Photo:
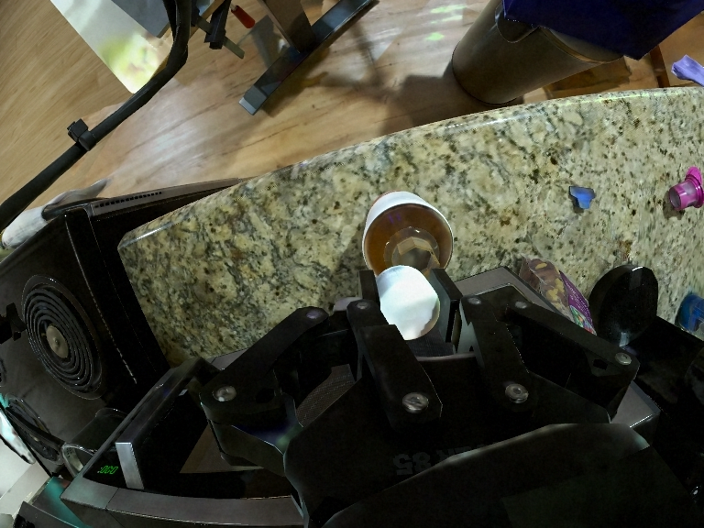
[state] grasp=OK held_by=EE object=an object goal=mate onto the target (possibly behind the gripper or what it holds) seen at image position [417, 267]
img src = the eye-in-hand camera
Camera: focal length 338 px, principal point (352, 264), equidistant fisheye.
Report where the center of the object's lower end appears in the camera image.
(400, 293)

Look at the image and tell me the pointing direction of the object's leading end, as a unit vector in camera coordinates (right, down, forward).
[-0.02, -0.31, 0.95]

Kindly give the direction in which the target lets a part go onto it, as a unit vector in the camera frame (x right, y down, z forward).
[0.06, -0.28, 0.96]

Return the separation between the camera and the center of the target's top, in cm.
18.5 cm

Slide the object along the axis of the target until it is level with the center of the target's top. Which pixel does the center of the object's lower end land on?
(398, 284)

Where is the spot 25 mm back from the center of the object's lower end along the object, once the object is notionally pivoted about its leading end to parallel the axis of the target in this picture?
(403, 313)

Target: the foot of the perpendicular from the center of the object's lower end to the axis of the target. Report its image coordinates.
(420, 275)

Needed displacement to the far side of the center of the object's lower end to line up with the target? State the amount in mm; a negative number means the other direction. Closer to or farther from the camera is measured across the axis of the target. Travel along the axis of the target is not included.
-6

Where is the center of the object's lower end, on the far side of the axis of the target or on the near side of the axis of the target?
far side

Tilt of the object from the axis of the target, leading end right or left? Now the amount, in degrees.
left, 4°

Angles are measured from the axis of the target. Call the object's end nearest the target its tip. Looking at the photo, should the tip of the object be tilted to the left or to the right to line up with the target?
To the right.

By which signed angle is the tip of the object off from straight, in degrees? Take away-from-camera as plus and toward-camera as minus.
-3°
